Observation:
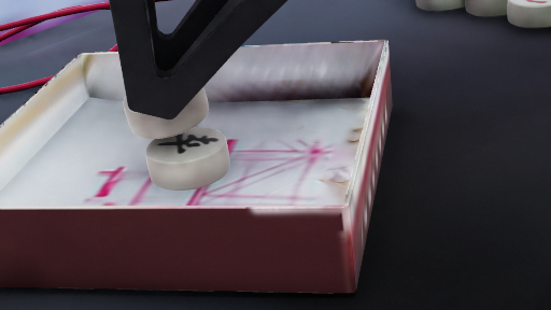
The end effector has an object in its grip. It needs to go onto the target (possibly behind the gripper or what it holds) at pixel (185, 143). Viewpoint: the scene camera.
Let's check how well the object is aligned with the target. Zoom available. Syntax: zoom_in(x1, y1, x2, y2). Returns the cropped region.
zoom_in(70, 40, 260, 230)
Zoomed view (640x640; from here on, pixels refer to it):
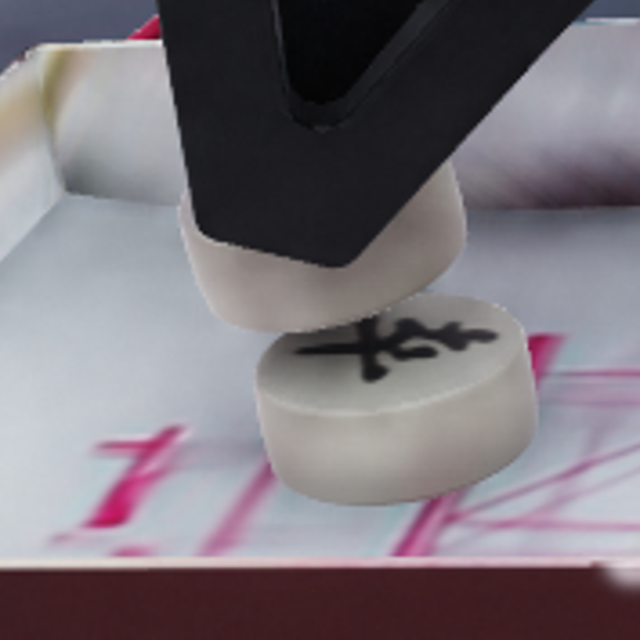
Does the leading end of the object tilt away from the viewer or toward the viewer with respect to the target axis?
Away
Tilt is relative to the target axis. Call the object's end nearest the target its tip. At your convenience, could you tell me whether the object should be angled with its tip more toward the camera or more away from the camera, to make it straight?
Toward
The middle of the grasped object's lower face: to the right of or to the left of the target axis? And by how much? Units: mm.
3.4 mm left
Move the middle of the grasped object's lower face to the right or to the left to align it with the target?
Right
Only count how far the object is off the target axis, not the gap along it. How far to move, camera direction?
7.8 mm toward the camera.
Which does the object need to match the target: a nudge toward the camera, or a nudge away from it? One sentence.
It needs a nudge toward the camera.
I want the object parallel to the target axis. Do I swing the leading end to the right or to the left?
Left
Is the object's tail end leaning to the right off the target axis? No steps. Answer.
No
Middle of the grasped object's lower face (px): (338, 267)
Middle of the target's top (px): (388, 348)
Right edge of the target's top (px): (524, 324)
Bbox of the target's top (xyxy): [251, 290, 523, 410]
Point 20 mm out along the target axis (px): (354, 155)
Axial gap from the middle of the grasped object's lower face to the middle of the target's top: 5.9 mm
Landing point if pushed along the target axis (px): (348, 322)
